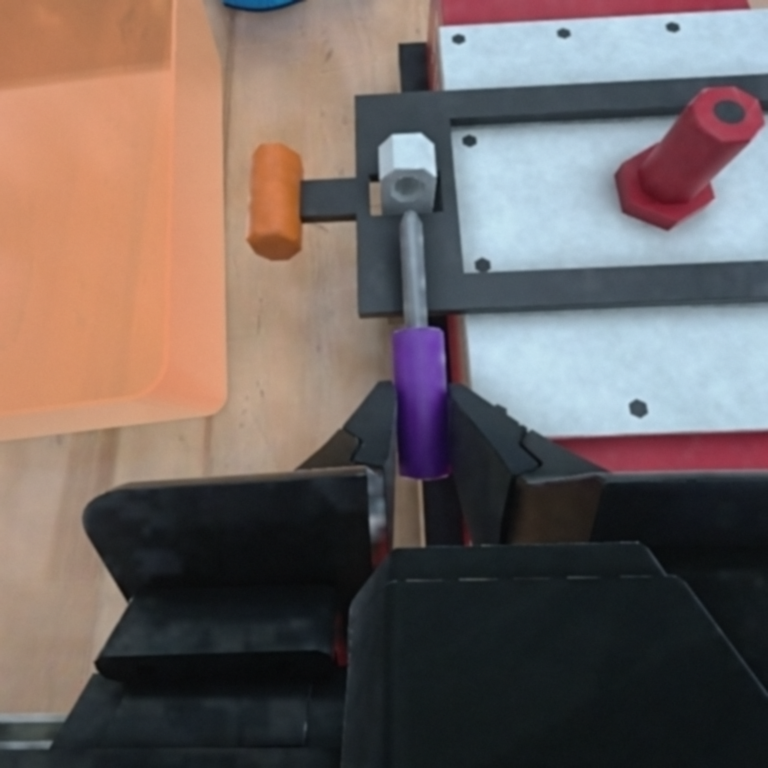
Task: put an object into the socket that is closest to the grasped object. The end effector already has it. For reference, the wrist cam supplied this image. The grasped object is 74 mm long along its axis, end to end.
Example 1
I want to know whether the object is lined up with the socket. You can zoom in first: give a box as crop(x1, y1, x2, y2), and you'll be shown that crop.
crop(300, 140, 480, 320)
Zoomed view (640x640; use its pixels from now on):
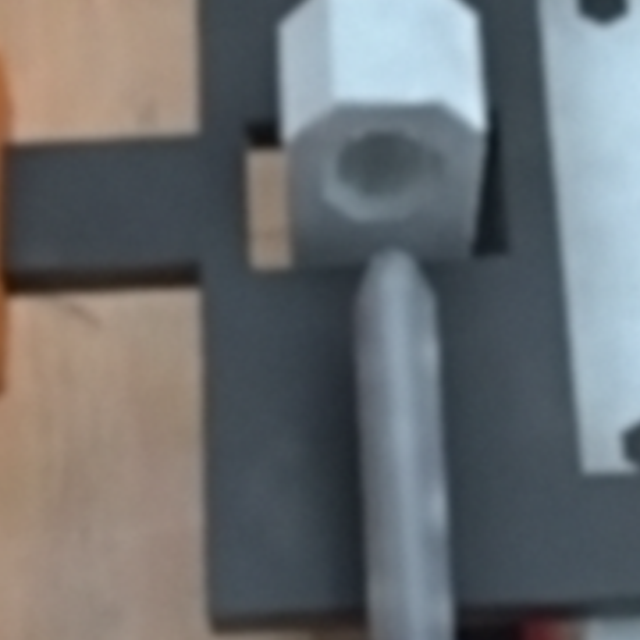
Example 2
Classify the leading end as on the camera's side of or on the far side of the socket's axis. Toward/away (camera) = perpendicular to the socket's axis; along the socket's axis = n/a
camera's side
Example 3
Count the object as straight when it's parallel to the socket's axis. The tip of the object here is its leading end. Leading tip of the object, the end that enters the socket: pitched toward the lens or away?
Toward the lens
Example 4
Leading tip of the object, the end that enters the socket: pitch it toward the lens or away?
Away
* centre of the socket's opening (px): [383, 176]
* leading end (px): [391, 256]
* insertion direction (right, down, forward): [-0.03, -0.97, 0.24]
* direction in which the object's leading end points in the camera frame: [-0.05, -1.00, 0.05]
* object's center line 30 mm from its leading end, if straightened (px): [410, 603]
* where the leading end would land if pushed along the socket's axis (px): [386, 161]
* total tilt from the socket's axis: 11°
